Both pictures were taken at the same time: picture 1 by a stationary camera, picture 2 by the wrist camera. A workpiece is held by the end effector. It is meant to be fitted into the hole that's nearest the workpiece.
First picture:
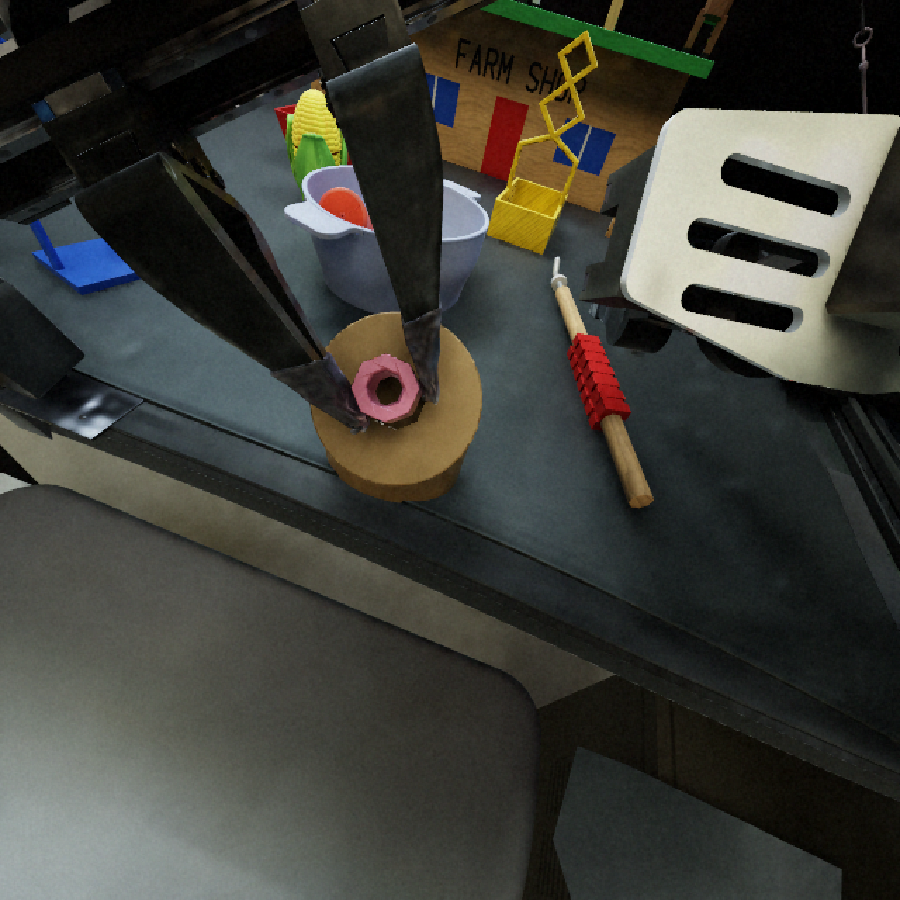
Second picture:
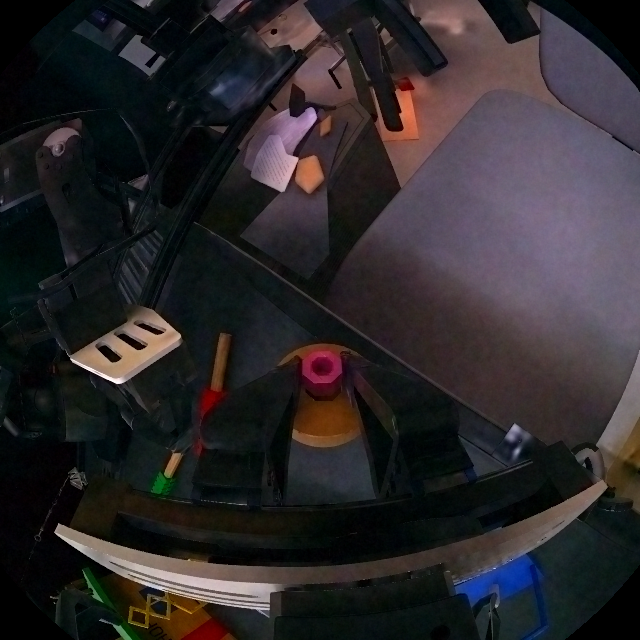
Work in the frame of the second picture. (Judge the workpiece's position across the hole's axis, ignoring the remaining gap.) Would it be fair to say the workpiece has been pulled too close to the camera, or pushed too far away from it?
pulled

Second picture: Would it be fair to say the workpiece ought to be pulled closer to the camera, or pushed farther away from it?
pushed
